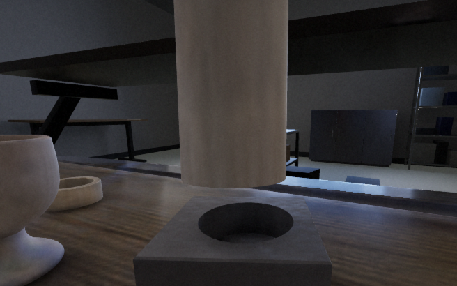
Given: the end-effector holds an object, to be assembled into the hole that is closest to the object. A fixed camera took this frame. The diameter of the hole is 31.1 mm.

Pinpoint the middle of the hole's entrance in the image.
(246, 218)
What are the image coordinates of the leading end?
(234, 177)
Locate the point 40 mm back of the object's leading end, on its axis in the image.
(233, 33)
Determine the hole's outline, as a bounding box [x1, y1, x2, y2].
[197, 202, 293, 243]
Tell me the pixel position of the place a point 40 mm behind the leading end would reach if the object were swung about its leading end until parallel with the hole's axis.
(232, 28)
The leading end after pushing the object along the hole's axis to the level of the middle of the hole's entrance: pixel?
(235, 226)
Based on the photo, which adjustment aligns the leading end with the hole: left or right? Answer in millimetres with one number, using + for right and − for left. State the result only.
3
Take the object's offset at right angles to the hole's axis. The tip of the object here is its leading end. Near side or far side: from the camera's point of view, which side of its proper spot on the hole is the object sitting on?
Near side
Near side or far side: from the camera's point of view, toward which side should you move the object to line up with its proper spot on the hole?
Far side
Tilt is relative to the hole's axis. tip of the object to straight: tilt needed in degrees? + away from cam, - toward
+5°
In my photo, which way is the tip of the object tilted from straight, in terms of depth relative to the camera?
Toward the camera
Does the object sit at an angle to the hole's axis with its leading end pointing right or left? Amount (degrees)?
0 degrees
